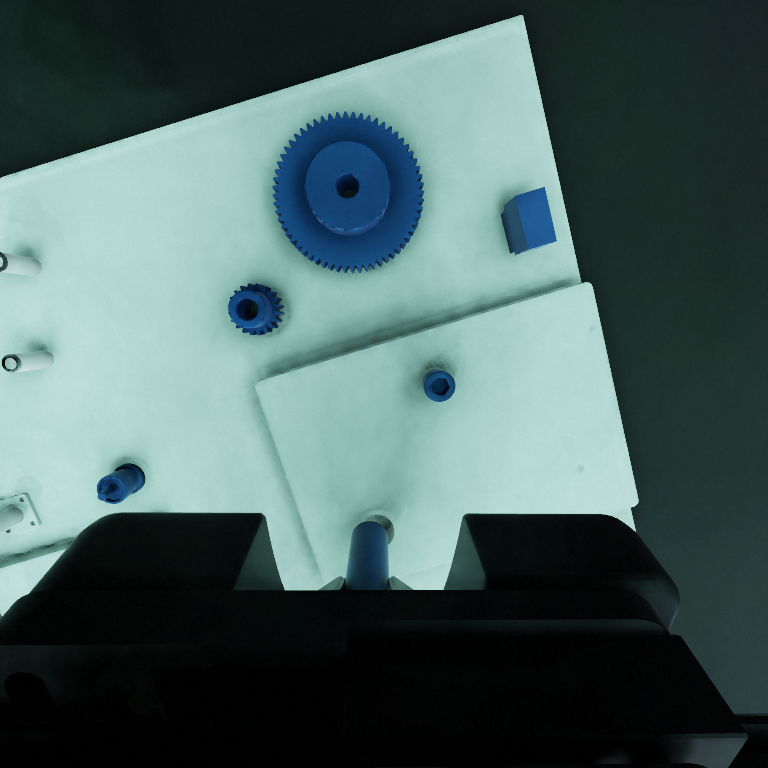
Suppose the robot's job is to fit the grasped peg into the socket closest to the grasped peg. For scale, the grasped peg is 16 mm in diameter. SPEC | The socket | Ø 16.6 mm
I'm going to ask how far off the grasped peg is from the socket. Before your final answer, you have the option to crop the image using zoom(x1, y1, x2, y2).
zoom(310, 480, 460, 630)
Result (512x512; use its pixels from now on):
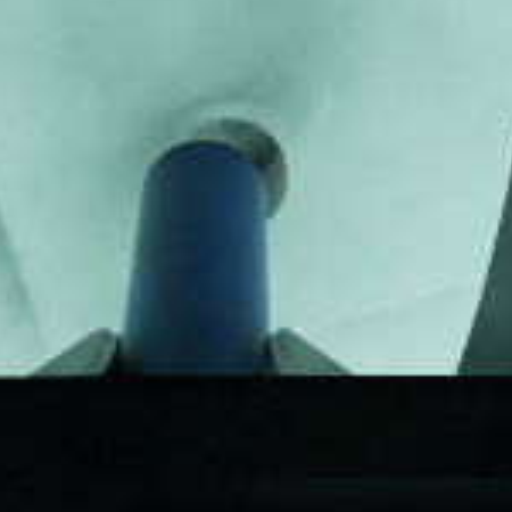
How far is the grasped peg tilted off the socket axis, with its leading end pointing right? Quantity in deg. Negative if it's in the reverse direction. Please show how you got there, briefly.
Leading end at (203, 197)
30 mm back along its center line: (196, 338)
If it were straight, that would be at (203, 339)
The difference has a component of 7.0 px left
At about 9.34 px/mm, that's 7.0 / 9.34 = 0.7 mm
Its rear end leans asin(0.7 / 30) = 1° that way, so its leading end points right
Answer: 1
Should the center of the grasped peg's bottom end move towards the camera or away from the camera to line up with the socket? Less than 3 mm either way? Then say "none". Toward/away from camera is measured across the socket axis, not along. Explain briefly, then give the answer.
Leading end at (203, 197), socket at (224, 178)
Gap along the axis ≈ 9.0 mm
Pushed straight in, it lands at (203, 163)
Its miss has a component of 15.0 px towards the camera
Scale that way ≈ 7.01 px/mm
Offset = 15.0 / 7.01 = 2.1 mm
Answer: none
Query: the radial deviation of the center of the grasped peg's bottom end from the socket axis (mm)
3.5 mm
